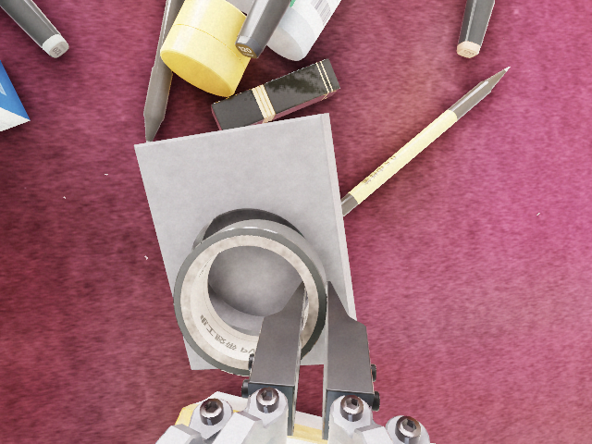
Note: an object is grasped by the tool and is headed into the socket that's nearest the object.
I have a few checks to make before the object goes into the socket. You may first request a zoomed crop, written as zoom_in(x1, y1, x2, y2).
zoom_in(140, 100, 440, 400)
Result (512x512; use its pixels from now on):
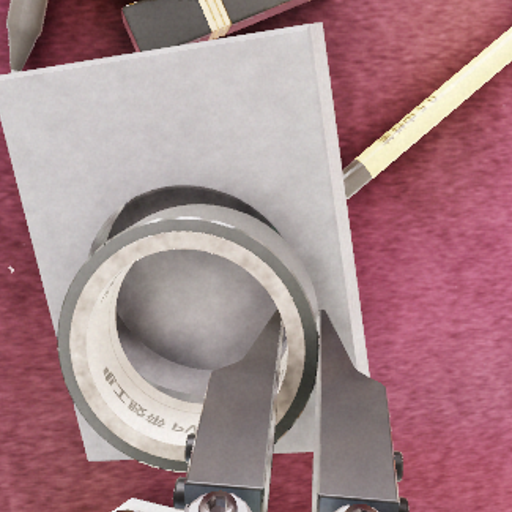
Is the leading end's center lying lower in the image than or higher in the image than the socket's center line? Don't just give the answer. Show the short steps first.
Leading end at (202, 319), socket at (191, 294)
Gap along the axis ≈ 8.3 mm
Pushed straight in, it lands at (210, 305)
Its miss has a component of 10.0 px toward the bottom of the picture
Scale that way ≈ 3.6 px/mm
Offset = 10.0 / 3.6 = 2.8 mm
Answer: Lower
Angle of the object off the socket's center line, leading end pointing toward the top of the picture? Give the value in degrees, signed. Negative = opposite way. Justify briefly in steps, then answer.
Leading end at (202, 319)
20 mm back along its center line: (187, 346)
If it were straight, that would be at (179, 358)
The difference has a component of 11.8 px toward the top of the picture
At about 4.16 px/mm, that's 11.8 / 4.16 = 2.8 mm
Its tail end leans asin(2.8 / 20) = 8° that way, so its leading end points toward the bottom of the picture
Answer: -8
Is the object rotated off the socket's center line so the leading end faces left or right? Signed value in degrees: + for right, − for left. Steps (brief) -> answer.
Leading end at (202, 319)
20 mm back along its center line: (187, 346)
If it were straight, that would be at (179, 358)
The difference has a component of 7.7 px right
At about 4.46 px/mm, that's 7.7 / 4.46 = 1.7 mm
Its tail end leans asin(1.7 / 20) = 5° that way, so its leading end points left
Answer: -5
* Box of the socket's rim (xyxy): [85, 185, 302, 394]
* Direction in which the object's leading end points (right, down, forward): [0.07, -0.13, 0.99]
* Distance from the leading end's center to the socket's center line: 5.6 mm
